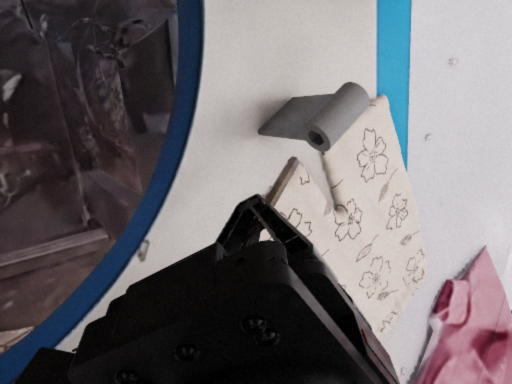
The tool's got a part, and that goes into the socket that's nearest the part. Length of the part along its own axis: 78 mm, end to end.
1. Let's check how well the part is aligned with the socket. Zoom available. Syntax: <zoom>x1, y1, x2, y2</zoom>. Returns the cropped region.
<zoom>250, 90, 360, 200</zoom>
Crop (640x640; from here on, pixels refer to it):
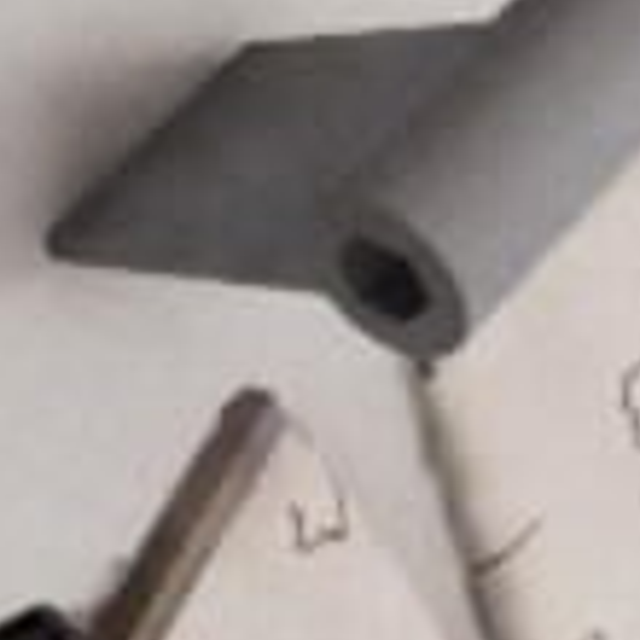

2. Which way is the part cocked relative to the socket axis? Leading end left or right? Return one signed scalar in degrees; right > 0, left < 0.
-11

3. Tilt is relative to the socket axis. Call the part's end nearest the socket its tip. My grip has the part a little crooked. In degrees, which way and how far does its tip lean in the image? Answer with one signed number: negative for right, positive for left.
11°

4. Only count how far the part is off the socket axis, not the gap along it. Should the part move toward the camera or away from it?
away

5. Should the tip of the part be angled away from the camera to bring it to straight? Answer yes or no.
no

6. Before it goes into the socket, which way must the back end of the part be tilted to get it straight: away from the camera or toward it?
The back end must be tilted 13° away from the camera.
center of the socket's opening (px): (381, 279)
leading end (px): (260, 404)
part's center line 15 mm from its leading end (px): (197, 513)
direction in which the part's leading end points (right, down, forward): [0.45, -0.73, 0.52]
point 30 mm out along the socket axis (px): (195, 474)
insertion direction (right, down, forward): [0.66, -0.68, 0.32]

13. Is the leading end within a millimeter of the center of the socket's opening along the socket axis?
no
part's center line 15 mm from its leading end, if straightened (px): (162, 507)
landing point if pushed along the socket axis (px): (386, 272)
